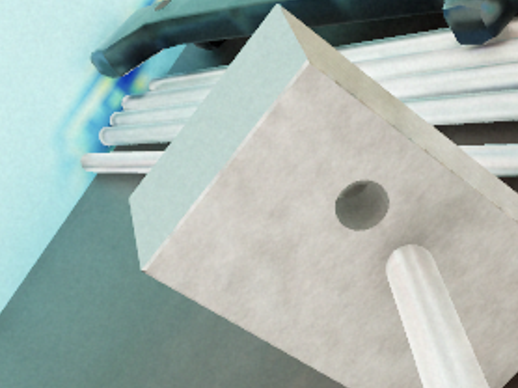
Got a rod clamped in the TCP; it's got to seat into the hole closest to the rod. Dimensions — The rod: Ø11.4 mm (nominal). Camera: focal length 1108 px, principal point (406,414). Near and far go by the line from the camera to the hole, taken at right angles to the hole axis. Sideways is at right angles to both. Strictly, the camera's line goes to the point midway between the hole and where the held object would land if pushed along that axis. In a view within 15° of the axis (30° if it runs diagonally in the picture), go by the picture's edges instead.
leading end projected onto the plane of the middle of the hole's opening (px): (397,243)
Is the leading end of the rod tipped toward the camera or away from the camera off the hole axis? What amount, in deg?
away, 10 degrees
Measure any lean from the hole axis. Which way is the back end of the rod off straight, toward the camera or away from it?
Toward the camera, by 10°.
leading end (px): (410,267)
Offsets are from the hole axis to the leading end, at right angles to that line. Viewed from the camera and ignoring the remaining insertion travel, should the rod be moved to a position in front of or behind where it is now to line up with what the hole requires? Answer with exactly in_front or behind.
in_front
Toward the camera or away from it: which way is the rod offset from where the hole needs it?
Away
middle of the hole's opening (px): (362,205)
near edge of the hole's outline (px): (350,183)
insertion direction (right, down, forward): [-0.26, -0.60, 0.75]
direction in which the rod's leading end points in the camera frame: [-0.15, -0.51, 0.85]
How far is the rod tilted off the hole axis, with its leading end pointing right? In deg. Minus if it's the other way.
3
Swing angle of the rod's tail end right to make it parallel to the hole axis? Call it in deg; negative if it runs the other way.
3
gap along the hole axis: 11.4 mm
